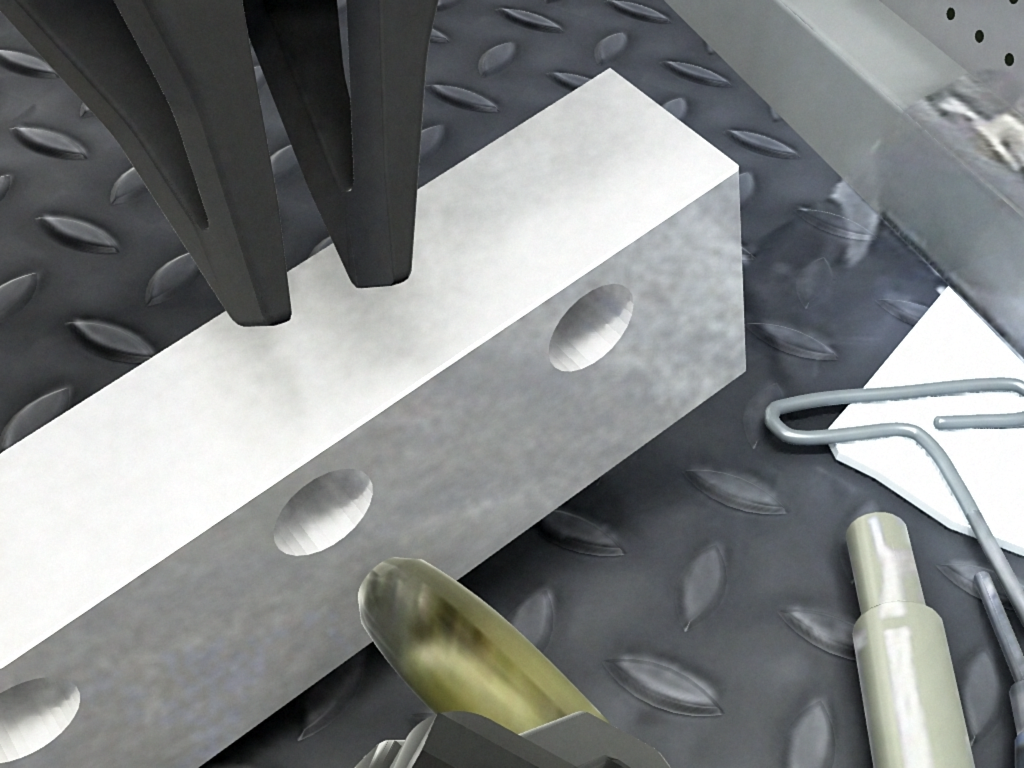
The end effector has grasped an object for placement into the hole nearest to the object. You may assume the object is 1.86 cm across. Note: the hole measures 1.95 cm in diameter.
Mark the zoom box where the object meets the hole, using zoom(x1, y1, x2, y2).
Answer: zoom(180, 338, 610, 768)
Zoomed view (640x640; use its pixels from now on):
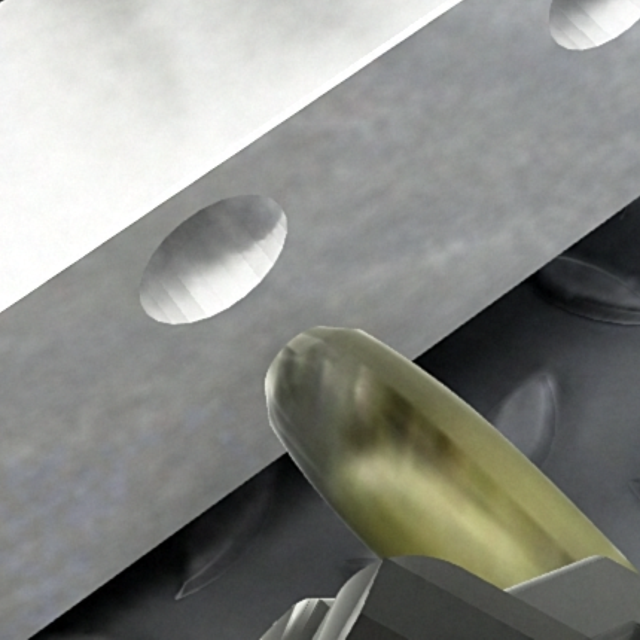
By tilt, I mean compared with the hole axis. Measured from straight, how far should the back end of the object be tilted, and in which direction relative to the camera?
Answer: 3°, toward the camera
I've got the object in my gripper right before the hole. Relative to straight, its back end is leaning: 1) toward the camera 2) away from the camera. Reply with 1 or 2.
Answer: 2
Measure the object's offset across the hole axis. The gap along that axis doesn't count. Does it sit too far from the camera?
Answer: Yes.
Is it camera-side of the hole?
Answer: No.
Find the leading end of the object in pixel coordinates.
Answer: x=298, y=361
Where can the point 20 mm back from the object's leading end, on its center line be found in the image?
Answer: x=416, y=472
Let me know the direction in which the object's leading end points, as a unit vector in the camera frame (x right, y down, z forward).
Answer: [-0.69, -0.53, 0.49]
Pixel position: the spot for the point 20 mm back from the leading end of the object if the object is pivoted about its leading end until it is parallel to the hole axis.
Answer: x=396, y=486
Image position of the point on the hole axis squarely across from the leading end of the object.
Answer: x=282, y=347
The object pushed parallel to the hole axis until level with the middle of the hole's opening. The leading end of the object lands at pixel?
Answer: x=231, y=275
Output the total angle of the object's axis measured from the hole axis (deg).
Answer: 8
